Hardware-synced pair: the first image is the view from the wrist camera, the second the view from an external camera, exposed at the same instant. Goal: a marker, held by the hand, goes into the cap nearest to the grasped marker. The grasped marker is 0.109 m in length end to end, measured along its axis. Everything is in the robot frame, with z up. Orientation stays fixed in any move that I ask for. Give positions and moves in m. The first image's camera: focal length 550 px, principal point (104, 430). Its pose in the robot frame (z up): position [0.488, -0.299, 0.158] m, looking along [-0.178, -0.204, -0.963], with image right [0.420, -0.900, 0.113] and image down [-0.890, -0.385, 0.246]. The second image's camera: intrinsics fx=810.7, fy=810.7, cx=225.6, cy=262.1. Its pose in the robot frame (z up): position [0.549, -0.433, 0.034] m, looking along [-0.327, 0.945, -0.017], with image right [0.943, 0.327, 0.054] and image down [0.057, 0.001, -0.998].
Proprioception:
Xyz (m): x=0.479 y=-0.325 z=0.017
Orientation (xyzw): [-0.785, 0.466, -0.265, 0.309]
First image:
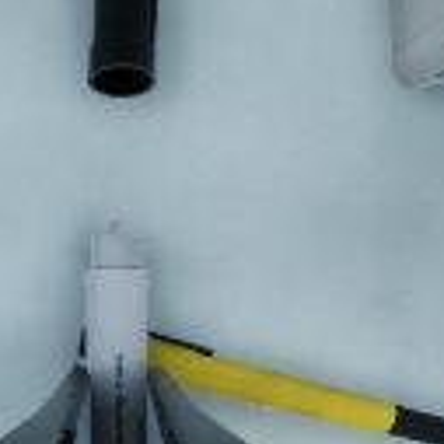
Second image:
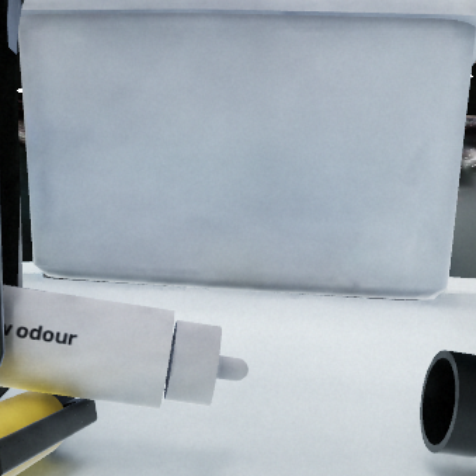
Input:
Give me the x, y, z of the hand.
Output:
x=0.479 y=-0.325 z=0.017
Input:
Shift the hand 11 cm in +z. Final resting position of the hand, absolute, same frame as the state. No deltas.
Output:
x=0.479 y=-0.325 z=0.127
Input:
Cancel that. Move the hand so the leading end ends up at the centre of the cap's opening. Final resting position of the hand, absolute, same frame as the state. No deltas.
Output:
x=0.508 y=-0.313 z=0.014
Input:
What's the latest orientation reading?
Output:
[-0.785, 0.466, -0.265, 0.309]
